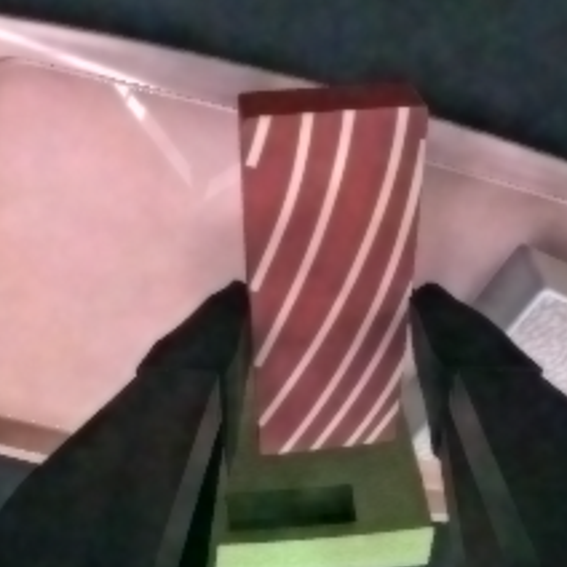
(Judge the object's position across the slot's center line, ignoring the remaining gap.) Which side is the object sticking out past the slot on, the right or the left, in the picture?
right
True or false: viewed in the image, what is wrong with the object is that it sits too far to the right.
True
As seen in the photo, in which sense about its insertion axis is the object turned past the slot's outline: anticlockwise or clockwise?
anticlockwise
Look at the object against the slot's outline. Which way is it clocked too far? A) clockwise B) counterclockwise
B
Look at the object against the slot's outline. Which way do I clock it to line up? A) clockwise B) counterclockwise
A
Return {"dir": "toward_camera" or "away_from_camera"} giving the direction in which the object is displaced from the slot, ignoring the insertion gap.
{"dir": "away_from_camera"}
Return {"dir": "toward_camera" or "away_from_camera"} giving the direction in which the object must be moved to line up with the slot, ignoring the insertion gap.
{"dir": "toward_camera"}
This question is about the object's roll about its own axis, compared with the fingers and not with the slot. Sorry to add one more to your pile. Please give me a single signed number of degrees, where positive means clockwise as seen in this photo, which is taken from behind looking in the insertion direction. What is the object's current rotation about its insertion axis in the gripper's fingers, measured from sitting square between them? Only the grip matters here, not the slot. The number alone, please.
-10
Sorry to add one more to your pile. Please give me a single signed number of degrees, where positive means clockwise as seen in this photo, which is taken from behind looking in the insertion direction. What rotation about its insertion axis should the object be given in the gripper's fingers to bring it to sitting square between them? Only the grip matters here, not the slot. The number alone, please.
10
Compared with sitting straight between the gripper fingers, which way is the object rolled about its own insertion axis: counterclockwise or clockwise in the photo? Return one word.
counterclockwise
